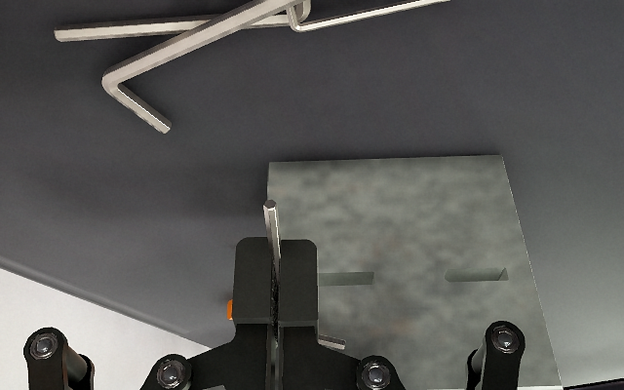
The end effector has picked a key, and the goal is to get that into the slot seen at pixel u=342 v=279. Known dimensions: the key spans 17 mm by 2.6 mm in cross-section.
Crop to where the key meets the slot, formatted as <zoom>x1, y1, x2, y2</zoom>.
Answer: <zoom>220, 150, 460, 390</zoom>
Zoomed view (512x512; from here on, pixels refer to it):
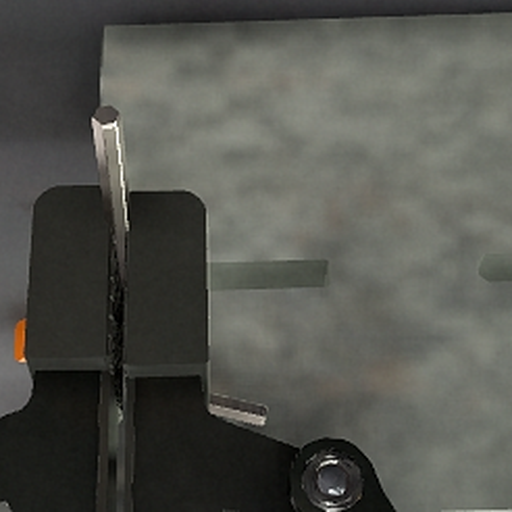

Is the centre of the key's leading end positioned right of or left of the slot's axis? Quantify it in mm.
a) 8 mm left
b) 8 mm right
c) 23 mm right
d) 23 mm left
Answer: a

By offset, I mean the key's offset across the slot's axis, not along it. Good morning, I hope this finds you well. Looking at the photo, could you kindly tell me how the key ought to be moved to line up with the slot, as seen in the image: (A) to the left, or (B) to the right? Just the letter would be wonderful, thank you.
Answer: B

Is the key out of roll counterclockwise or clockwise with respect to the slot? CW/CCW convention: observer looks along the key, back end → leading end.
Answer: clockwise

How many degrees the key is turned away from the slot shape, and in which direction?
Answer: 16° clockwise

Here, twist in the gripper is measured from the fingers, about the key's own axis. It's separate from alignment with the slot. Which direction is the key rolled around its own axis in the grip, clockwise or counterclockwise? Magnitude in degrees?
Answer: 15° clockwise

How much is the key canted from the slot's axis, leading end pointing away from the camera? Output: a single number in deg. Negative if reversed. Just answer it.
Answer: -5

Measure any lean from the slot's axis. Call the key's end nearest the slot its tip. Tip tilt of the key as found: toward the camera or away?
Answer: As found, the tip is tilted 5° toward the camera.

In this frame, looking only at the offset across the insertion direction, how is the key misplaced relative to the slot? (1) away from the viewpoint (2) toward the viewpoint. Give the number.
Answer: 2

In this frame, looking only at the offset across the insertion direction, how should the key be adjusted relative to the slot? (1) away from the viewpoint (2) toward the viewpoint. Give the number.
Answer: 1

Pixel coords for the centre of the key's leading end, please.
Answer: [199, 404]

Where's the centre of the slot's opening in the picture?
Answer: [261, 275]

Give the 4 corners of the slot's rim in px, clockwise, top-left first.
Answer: [194, 263], [327, 259], [330, 287], [194, 291]

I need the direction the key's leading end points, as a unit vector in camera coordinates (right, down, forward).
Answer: [0.01, 0.62, 0.79]

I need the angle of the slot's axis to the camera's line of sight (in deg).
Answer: 24

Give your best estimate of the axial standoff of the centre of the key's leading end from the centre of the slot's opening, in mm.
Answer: 10

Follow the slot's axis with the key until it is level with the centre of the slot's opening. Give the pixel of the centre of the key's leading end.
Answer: [201, 430]

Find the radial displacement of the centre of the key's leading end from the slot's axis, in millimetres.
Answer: 23

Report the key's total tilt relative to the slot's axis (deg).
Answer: 5
